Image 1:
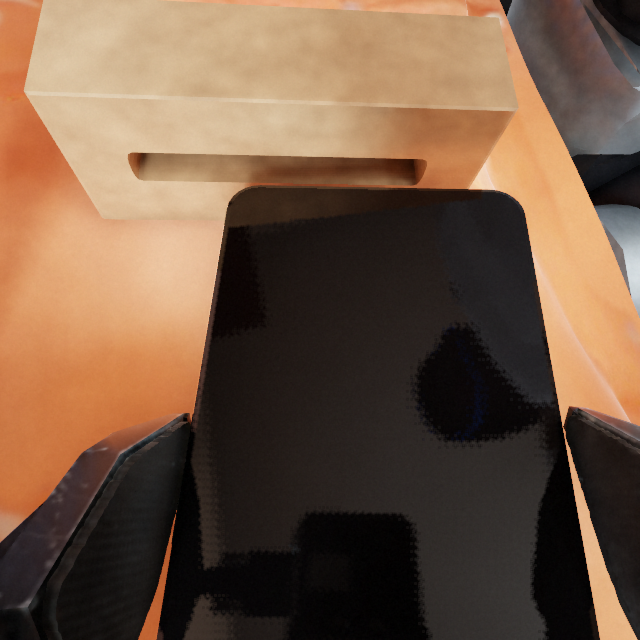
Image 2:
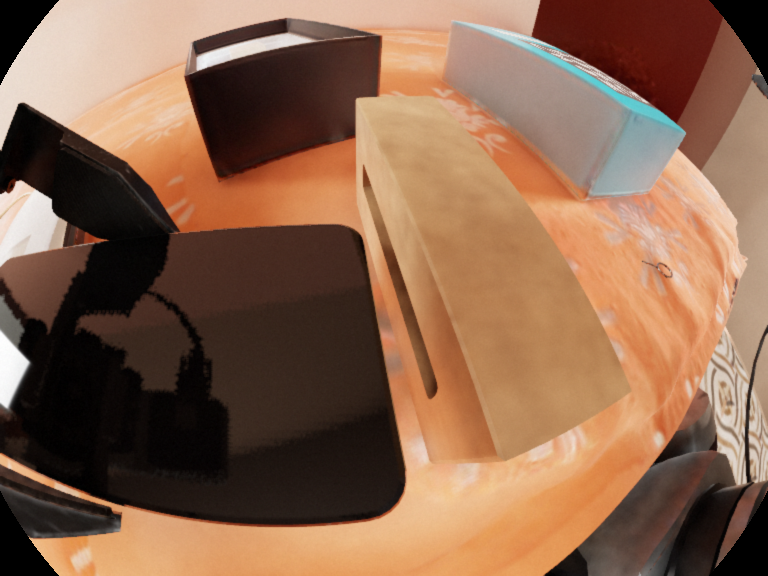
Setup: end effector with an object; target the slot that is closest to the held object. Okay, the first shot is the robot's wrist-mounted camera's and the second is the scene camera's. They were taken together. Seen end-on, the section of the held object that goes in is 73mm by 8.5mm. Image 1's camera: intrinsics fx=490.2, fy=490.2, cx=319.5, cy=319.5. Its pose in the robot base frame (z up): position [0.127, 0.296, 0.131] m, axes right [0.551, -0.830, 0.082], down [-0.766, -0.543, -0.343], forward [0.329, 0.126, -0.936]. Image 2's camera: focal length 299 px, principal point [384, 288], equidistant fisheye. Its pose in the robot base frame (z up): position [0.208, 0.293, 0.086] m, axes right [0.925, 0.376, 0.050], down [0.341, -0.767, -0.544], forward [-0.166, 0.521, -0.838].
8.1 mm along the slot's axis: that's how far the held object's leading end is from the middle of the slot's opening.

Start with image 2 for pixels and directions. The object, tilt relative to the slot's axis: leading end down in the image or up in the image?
Down

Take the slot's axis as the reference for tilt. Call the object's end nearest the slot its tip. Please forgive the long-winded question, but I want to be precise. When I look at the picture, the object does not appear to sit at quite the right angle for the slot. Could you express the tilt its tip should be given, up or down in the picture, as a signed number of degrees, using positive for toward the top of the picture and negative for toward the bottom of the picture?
+7°

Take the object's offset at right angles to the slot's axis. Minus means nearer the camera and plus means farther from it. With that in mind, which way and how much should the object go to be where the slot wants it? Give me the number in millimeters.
+13.0 mm

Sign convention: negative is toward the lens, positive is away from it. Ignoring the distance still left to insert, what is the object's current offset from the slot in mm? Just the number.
-13.0

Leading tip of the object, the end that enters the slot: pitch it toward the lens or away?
Toward the lens

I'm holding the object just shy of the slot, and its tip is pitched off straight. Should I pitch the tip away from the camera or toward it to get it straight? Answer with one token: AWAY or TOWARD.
TOWARD

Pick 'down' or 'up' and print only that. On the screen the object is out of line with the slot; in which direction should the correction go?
up

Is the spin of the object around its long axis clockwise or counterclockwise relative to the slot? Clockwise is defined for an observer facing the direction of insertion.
Counterclockwise
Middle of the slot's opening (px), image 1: [281, 170]
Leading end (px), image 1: [373, 195]
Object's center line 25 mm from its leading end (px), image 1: [373, 279]
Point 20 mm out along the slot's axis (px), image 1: [282, 238]
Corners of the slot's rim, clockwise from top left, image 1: [123, 152], [430, 159], [418, 185], [136, 180]
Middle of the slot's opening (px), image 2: [389, 256]
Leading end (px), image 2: [380, 340]
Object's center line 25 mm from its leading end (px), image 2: [265, 346]
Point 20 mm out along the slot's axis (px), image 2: [314, 269]
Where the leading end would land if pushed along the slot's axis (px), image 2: [415, 333]
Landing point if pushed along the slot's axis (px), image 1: [370, 168]

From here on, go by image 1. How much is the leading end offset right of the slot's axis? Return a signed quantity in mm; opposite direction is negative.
23.2
